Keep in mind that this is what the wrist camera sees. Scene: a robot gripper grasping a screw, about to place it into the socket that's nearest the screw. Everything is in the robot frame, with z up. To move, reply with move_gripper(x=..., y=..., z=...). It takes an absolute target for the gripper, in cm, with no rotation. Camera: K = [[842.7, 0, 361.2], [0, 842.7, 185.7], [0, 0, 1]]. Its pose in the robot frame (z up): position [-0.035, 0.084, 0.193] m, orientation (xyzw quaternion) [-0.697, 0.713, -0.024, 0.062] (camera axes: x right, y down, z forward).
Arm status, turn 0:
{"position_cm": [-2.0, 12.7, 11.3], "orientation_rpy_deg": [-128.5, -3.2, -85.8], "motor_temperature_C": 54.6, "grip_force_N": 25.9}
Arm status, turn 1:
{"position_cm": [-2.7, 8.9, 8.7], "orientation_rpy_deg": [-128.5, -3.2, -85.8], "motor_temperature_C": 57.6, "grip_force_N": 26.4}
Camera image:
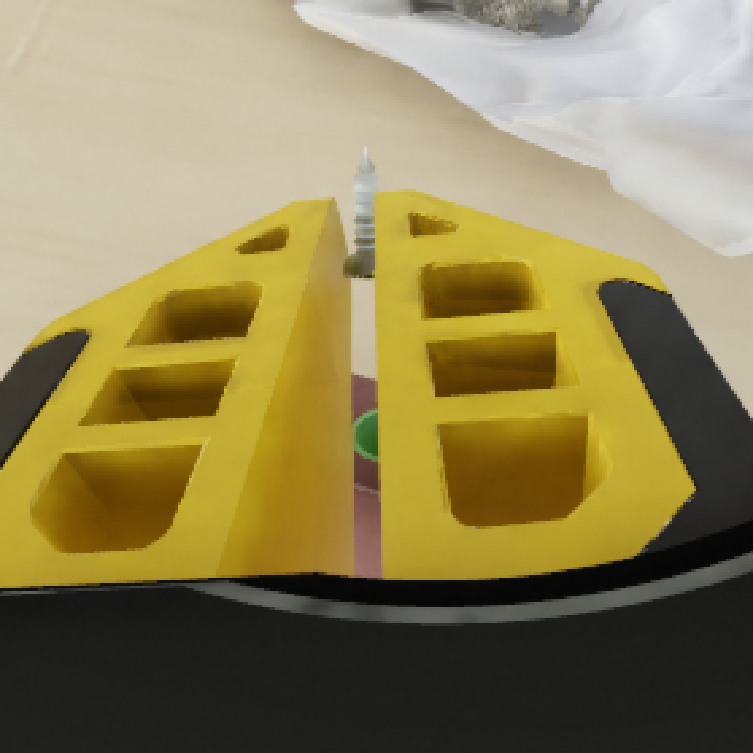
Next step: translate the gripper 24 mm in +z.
move_gripper(x=-2.7, y=8.9, z=11.1)
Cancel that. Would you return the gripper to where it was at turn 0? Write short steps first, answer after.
Now at [-2.7, 8.9, 8.7]
Move by [0.7, 3.8, 2.6]
x: -2.7 + 0.7 = -2.0
y: 8.9 + 3.8 = 12.7
z: 8.7 + 2.6 = 11.3
=> move_gripper(x=-2.0, y=12.7, z=11.3)
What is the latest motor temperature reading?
57.6 C
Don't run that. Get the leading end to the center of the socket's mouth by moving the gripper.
move_gripper(x=-5.0, y=8.7, z=6.8)
